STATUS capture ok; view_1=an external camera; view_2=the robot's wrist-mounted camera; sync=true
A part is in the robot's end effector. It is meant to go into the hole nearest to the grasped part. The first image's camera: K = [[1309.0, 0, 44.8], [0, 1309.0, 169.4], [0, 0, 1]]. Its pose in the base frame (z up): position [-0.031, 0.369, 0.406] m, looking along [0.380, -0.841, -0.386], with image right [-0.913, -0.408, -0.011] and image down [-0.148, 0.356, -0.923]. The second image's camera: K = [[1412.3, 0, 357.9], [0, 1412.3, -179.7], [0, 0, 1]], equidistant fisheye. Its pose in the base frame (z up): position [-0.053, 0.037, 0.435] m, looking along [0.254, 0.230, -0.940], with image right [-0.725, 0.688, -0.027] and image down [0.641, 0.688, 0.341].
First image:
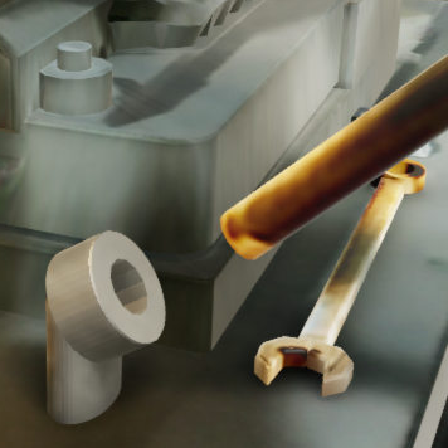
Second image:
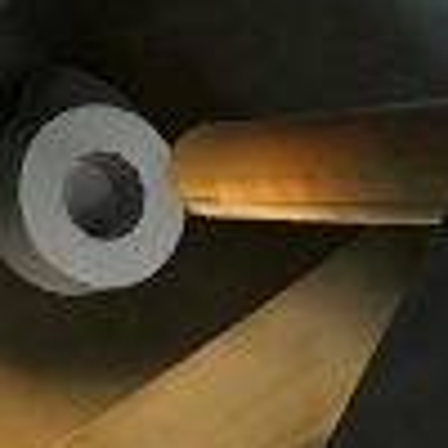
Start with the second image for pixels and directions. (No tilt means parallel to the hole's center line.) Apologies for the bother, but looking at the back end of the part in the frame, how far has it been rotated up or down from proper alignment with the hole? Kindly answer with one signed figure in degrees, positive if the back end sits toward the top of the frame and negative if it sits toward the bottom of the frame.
-6°

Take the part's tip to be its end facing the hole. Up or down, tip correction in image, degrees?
Down 6°

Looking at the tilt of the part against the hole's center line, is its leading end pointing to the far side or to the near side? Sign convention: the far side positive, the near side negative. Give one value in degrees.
8
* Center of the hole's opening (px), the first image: (129, 286)
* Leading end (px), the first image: (239, 236)
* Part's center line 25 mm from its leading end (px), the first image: (322, 179)
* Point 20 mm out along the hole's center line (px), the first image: (195, 257)
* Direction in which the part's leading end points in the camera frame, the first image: [-0.65, 0.53, 0.54]
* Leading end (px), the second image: (209, 170)
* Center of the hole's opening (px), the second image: (104, 195)
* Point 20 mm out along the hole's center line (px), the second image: (164, 179)
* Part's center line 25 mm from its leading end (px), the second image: (293, 168)
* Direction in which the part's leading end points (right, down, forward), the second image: [-0.50, 0.23, 0.83]
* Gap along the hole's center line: 33.2 mm
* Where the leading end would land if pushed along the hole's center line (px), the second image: (104, 199)
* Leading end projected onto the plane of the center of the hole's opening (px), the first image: (127, 285)

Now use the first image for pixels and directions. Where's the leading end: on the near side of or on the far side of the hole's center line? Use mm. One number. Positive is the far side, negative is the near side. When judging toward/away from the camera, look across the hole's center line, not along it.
-0.4

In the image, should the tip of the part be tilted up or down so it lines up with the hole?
up

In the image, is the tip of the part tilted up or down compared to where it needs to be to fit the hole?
down
